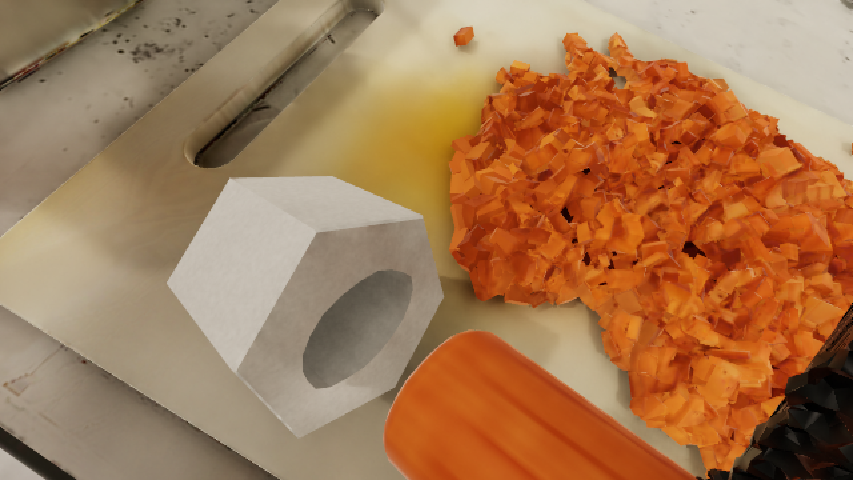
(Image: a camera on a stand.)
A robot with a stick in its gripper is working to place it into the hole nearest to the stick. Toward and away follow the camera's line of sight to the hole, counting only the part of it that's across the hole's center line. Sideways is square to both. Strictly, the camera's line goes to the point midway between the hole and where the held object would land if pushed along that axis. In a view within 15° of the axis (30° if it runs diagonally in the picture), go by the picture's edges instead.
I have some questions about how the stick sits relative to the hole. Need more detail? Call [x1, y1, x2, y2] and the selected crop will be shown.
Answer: [200, 110, 570, 480]
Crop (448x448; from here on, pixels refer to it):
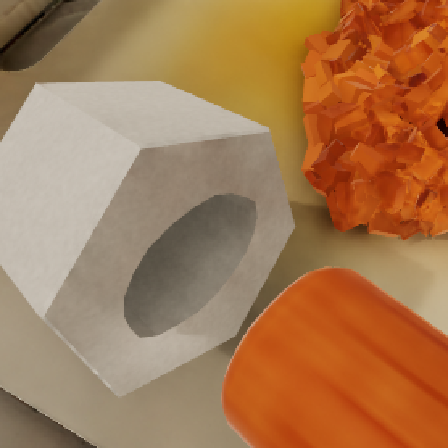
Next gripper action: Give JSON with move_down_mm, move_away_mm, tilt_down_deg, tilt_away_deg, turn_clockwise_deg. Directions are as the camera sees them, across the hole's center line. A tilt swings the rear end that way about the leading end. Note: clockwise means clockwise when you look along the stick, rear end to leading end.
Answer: {"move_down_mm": -0.6, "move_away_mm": 0.5, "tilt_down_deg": -1, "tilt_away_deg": -1, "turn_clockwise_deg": 0}
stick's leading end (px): [276, 328]
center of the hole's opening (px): [197, 261]
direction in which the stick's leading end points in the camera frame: [-0.70, -0.36, 0.61]
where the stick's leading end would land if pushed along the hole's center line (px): [193, 262]
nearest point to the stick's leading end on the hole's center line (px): [280, 325]
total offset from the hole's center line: 0.8 mm
